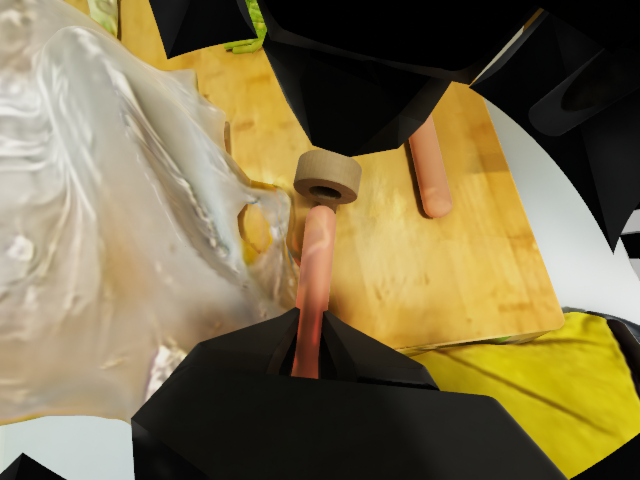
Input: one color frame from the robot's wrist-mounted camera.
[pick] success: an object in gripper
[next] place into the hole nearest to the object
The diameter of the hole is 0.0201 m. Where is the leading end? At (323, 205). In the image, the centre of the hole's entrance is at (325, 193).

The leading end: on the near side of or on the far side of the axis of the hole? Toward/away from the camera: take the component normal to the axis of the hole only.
Far side

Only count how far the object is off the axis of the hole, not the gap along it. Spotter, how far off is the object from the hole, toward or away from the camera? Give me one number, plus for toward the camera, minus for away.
-3 mm
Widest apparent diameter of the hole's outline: 33 px
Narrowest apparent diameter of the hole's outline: 12 px
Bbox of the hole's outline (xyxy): [308, 185, 341, 199]
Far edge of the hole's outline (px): (323, 198)
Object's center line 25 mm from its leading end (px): (318, 246)
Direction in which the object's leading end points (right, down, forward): [0.11, -0.99, 0.10]
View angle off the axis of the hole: 70°
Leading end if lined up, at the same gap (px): (322, 204)
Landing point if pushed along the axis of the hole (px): (325, 195)
